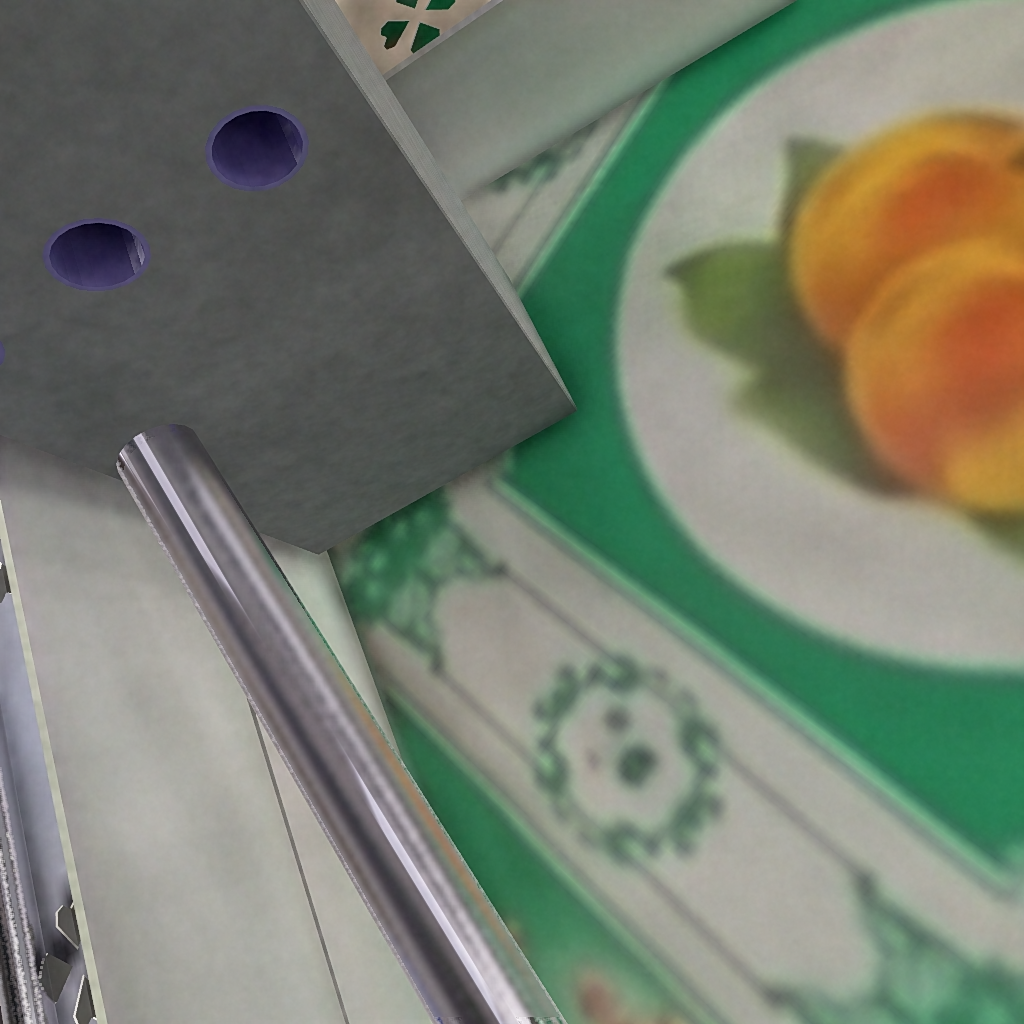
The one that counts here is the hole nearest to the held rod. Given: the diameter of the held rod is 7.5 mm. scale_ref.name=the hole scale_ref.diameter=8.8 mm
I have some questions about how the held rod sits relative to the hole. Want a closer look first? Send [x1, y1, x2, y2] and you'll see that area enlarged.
[0, 160, 550, 710]
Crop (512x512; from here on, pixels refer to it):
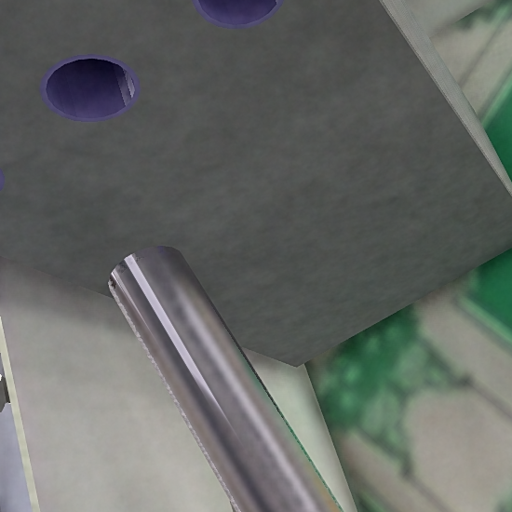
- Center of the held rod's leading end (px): x=147, y=273
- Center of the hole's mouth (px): x=91, y=89
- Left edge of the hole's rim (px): x=47, y=96
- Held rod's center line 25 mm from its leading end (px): x=270, y=477
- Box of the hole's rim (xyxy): [46, 58, 134, 118]
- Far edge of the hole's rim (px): x=99, y=117
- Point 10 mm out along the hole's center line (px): x=112, y=160
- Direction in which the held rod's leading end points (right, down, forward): [-0.58, -0.74, 0.35]
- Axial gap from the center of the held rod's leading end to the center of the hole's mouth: 24.6 mm
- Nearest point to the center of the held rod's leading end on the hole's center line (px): x=145, y=274
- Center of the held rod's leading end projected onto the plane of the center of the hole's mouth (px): x=93, y=88
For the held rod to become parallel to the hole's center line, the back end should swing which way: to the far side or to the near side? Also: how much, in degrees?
Far side, 5°
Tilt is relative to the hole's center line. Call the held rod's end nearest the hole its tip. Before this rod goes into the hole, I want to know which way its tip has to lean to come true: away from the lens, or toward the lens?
Toward the lens
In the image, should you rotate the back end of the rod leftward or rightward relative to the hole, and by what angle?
Leftward, 11°
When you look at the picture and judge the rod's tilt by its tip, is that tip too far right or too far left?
The tip is too far left.
